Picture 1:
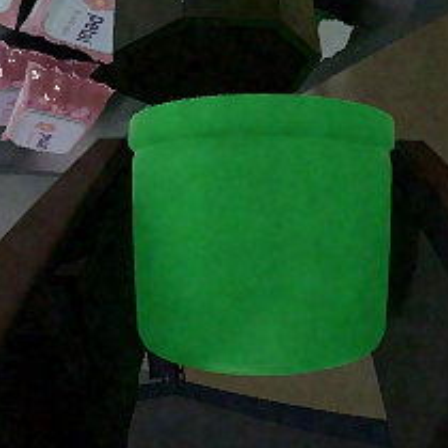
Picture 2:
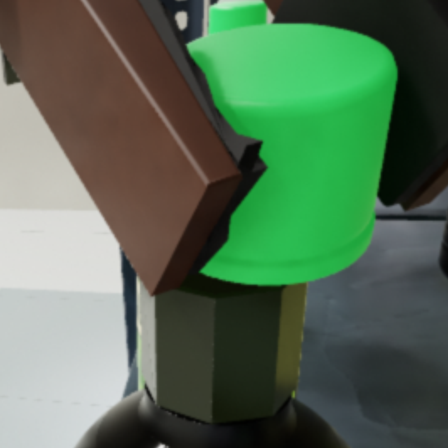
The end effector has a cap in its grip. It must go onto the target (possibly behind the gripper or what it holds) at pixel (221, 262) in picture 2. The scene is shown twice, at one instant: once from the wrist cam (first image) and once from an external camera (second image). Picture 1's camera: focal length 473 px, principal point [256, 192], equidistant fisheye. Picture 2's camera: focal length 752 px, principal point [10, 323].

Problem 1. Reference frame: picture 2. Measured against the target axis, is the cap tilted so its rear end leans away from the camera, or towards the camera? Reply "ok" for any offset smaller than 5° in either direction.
towards

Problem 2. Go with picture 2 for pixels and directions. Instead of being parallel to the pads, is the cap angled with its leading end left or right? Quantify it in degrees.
0°
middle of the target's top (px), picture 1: [215, 74]
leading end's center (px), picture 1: [261, 123]
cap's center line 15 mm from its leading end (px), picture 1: [261, 253]
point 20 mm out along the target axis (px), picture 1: [229, 247]
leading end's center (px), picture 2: [260, 225]
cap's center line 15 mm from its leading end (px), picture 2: [269, 131]
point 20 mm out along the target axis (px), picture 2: [227, 132]
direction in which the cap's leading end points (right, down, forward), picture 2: [0.13, 0.77, 0.63]
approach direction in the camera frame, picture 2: [0.09, 0.88, 0.46]
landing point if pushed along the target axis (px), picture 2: [257, 261]
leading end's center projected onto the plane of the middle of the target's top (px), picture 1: [256, 78]

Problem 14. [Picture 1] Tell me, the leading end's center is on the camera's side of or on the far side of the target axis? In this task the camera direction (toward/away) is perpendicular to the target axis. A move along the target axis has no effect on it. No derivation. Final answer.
far side

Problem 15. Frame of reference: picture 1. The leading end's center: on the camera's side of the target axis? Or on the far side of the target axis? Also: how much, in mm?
2.3 mm to the far side
